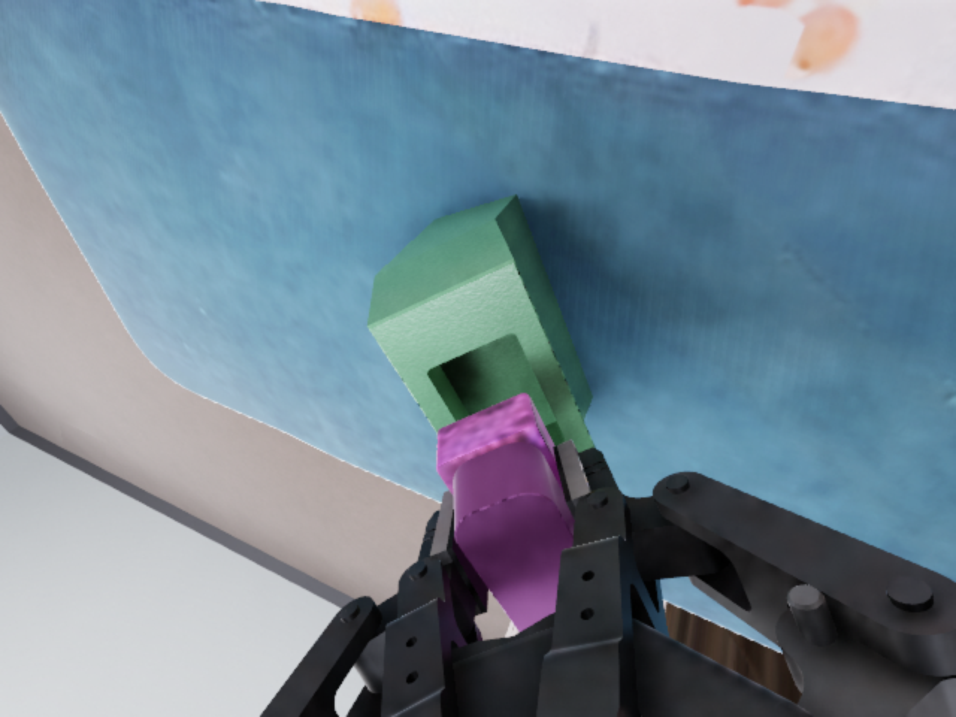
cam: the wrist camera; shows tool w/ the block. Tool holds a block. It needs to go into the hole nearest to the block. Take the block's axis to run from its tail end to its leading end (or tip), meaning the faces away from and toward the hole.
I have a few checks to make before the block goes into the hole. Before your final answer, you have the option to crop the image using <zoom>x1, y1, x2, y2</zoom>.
<zoom>350, 280, 730, 660</zoom>
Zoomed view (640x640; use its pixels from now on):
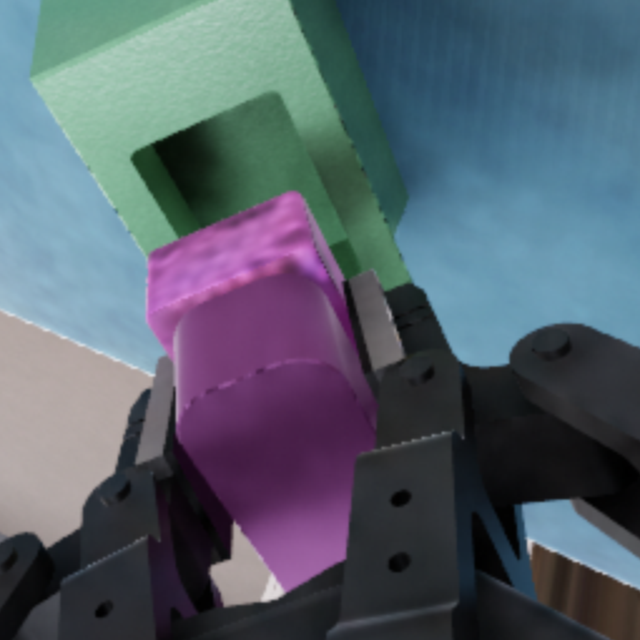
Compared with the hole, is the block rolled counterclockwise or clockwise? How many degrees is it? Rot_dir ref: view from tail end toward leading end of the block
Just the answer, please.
1° counterclockwise
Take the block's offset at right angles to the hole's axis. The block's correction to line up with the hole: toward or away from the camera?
Toward
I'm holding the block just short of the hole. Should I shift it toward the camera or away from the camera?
I should shift it toward the camera.
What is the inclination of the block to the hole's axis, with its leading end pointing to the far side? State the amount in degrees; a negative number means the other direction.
5
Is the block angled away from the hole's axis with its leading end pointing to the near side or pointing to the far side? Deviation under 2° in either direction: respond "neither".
far side
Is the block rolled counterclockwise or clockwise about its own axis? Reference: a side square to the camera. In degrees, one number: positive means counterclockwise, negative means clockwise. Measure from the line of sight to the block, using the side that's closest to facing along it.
15
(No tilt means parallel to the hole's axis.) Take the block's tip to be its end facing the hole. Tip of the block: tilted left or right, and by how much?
Right by 2°
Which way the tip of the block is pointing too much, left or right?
It points too much to the right.
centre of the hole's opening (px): x=260, y=231
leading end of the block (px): x=286, y=336
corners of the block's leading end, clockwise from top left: x=143, y=253, x=298, y=186, x=412, y=410, x=276, y=462
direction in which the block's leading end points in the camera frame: [-0.05, -0.46, 0.89]
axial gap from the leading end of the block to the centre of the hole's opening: 27.5 mm
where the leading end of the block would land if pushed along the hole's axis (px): x=265, y=252
